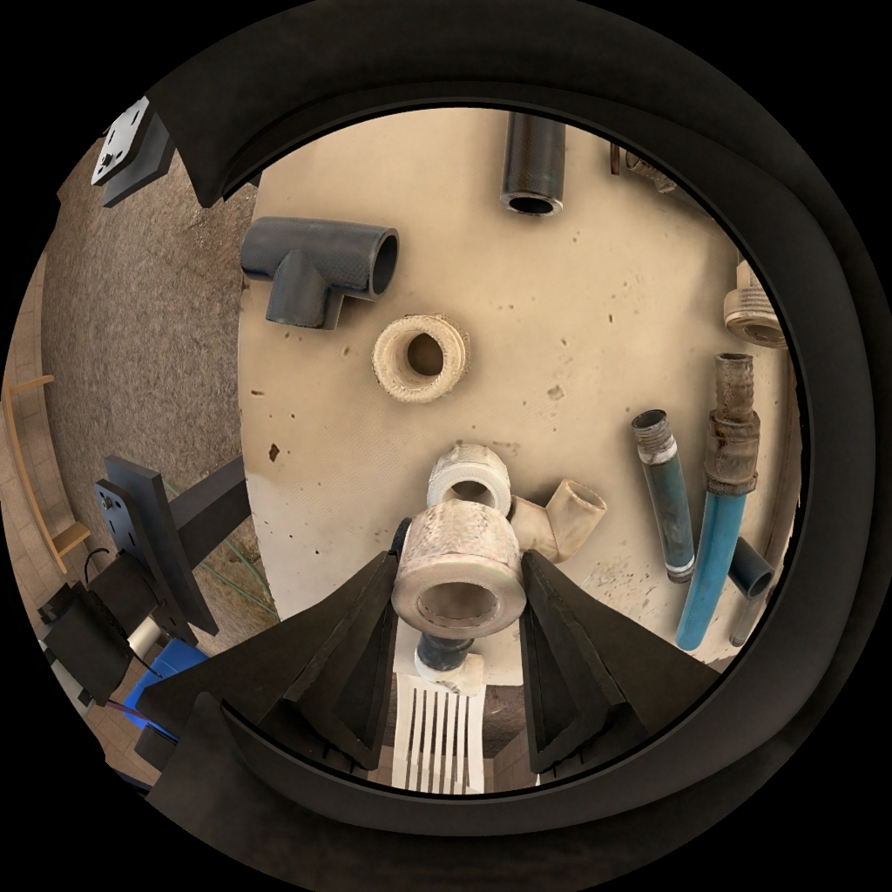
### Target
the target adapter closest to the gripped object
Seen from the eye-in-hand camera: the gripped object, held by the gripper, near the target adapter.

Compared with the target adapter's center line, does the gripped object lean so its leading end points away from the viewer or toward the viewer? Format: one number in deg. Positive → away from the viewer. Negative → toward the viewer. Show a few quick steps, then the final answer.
If it were straight, the gripped object would be seen about 37° from end-on
It's seen about 43° from end-on
Its rear end leans 43 - 37 = 6° away from the viewer, so its leading end points toward the viewer
So: -6
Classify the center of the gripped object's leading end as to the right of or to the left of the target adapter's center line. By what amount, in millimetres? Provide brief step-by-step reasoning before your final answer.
Leading end at [460, 544], target adapter at [468, 503]
Gap along the axis ≈ 35.7 mm
Pushed straight on, it lands at [464, 495]
Its miss has a component of 4.9 px to the left
Scale that way ≈ 2.26 px/mm
Offset = 4.9 / 2.26 = 2.2 mm
So: left, 2.2 mm
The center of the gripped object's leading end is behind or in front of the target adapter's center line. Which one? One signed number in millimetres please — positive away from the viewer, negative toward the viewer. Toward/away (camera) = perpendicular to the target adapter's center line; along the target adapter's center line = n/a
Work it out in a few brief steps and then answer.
Leading end at [460, 544], target adapter at [468, 503]
Gap along the axis ≈ 35.7 mm
Pushed straight on, it lands at [464, 495]
Its miss has a component of 7.4 px toward the viewer
Scale that way ≈ 1.97 px/mm
Offset = 7.4 / 1.97 = 3.8 mm
So: -3.8
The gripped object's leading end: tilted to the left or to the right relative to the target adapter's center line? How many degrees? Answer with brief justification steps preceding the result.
Leading end at [460, 544]
20 mm back along its center line: [459, 589]
If it were straight, that would be at [457, 584]
The difference has a component of 2.2 px to the right
At about 3.41 px/mm, that's 2.2 / 3.41 = 0.6 mm
Its rear end leans asin(0.6 / 20) = 2° that way, so its leading end points to the left
So: left, 2°
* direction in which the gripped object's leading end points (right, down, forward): [0.06, -0.43, 0.90]
